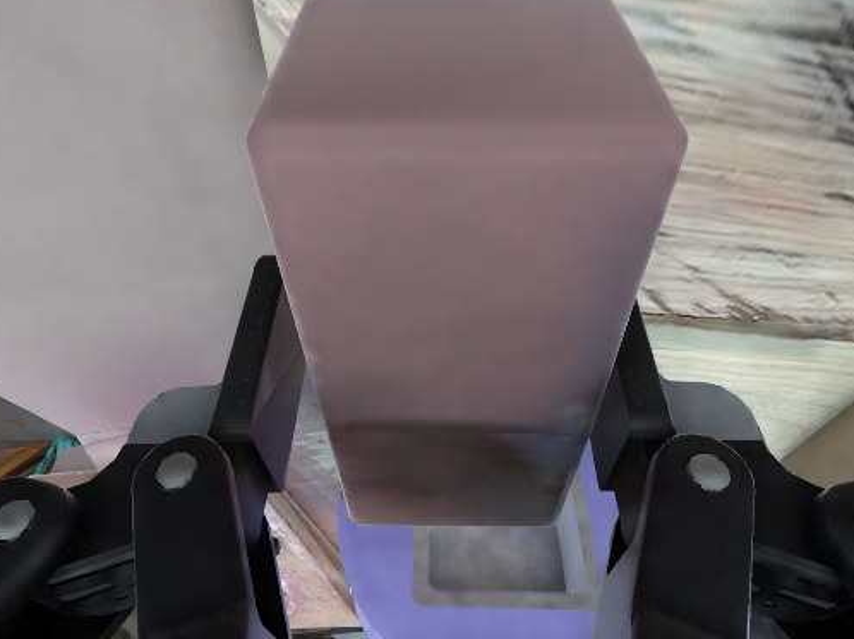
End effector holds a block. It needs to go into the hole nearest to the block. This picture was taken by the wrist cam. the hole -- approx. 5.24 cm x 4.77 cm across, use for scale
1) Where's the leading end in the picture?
[451, 429]
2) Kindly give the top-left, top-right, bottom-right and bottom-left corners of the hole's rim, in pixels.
[428, 435], [562, 436], [589, 592], [426, 591]
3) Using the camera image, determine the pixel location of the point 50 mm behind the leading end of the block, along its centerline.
[457, 286]
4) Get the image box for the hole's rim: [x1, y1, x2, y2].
[426, 435, 589, 592]
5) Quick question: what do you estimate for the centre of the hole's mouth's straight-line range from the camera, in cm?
19.8 cm
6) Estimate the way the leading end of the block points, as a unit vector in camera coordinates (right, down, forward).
[0.01, 0.68, 0.73]
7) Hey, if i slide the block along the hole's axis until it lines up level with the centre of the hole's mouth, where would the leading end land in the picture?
[446, 524]
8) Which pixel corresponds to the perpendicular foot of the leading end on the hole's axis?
[519, 409]
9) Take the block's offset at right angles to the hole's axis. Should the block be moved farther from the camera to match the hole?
Yes
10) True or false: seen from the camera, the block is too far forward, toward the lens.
True
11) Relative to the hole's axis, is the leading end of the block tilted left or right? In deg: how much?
0 degrees
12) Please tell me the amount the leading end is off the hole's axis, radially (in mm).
18.5 mm
